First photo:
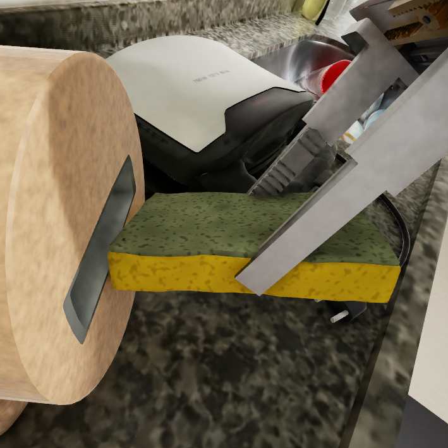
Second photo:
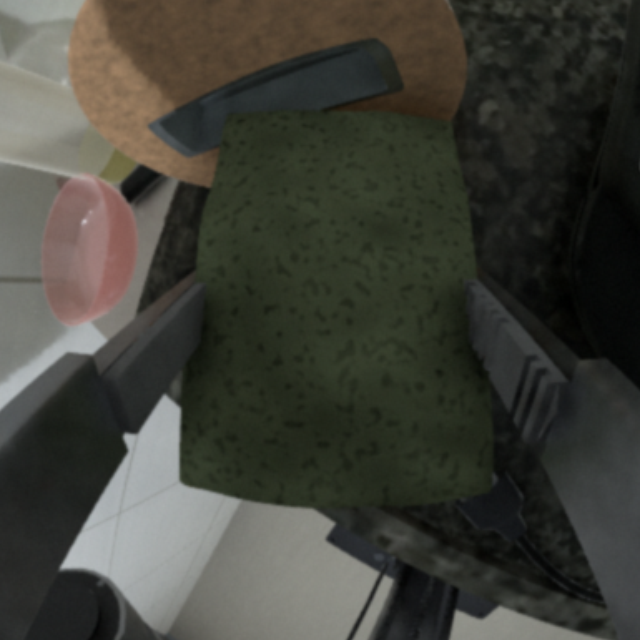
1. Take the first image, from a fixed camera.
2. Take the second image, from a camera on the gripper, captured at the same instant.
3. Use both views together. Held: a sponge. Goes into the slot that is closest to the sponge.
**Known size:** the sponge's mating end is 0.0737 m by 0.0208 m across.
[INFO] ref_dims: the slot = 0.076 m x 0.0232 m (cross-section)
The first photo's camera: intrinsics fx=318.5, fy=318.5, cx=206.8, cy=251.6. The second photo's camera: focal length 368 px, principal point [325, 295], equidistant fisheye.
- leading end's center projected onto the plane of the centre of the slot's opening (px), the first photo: [126, 230]
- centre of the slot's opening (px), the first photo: [109, 234]
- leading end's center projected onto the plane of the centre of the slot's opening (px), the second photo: [338, 118]

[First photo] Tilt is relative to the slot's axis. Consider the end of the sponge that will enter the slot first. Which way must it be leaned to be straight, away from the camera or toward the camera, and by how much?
Toward the camera, 3°

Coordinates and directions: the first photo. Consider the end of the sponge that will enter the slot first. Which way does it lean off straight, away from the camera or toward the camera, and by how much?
Away from the camera, 3°
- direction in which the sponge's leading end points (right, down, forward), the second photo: [0.02, -0.96, 0.28]
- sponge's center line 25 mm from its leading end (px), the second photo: [337, 189]
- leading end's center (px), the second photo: [338, 126]
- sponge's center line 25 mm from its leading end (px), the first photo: [185, 233]
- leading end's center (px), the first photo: [134, 231]

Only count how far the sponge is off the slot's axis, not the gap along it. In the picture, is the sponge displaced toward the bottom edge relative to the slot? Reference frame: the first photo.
No

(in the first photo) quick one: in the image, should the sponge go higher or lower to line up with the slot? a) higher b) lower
b
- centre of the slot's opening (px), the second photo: [262, 103]

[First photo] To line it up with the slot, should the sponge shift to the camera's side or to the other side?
the camera's side

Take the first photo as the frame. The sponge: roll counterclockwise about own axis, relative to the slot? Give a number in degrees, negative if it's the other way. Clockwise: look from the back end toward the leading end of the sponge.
-21
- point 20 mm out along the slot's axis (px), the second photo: [257, 153]
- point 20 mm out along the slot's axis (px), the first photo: [157, 238]

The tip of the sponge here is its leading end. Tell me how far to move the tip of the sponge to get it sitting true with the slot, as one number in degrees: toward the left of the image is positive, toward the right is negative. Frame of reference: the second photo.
2°

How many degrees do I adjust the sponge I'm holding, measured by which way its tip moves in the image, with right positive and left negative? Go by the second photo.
-2°
